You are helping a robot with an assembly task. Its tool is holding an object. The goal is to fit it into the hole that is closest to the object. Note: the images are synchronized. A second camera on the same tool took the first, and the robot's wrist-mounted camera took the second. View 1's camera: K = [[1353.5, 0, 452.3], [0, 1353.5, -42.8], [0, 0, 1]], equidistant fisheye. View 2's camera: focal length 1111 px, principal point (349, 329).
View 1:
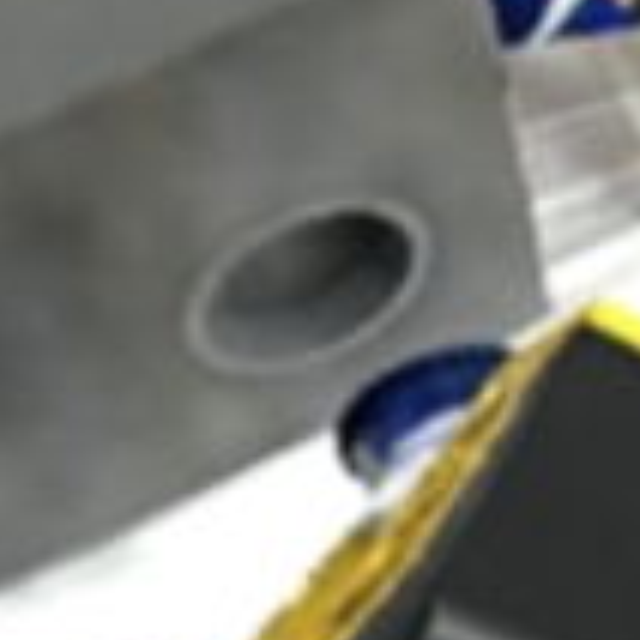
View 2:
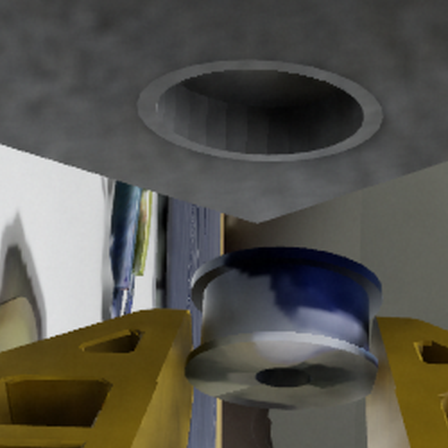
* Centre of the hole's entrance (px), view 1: (310, 291)
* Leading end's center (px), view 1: (443, 416)
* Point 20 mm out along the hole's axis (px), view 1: (391, 443)
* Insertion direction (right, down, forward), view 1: [-0.44, -0.60, 0.67]
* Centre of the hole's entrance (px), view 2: (260, 116)
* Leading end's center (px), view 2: (287, 290)
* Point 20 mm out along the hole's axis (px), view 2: (256, 284)
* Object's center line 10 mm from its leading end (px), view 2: (283, 371)
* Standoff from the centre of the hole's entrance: 19 mm
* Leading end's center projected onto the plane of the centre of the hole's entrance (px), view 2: (290, 133)
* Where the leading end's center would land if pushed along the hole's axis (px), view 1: (362, 272)
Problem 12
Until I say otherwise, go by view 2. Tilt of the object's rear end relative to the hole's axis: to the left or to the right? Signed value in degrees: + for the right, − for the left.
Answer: -1
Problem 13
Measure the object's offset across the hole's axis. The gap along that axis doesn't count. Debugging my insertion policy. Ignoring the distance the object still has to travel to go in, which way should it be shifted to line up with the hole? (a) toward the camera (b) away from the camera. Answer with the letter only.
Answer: a
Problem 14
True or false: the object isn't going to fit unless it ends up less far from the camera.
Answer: True
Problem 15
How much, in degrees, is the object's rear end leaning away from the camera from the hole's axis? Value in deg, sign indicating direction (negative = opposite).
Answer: -10
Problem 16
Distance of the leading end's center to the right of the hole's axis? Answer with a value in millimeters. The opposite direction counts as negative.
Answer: 4
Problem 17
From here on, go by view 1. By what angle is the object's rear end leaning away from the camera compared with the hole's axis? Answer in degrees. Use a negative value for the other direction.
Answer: -7
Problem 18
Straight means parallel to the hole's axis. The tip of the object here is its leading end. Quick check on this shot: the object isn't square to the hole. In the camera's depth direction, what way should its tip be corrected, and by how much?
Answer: Toward the camera, 7°
